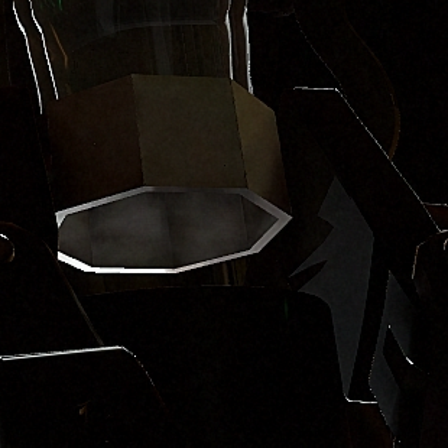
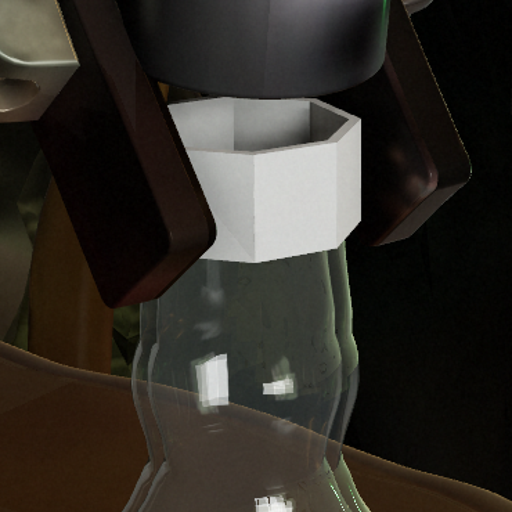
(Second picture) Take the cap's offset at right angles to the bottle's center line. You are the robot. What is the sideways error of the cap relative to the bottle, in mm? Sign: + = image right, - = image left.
+0.7 mm

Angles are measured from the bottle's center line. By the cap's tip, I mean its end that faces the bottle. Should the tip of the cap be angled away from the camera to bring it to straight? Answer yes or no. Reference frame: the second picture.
no

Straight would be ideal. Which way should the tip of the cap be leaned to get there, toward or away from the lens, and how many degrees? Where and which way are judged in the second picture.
Toward the lens, 6°

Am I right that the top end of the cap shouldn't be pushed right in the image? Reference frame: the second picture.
Yes
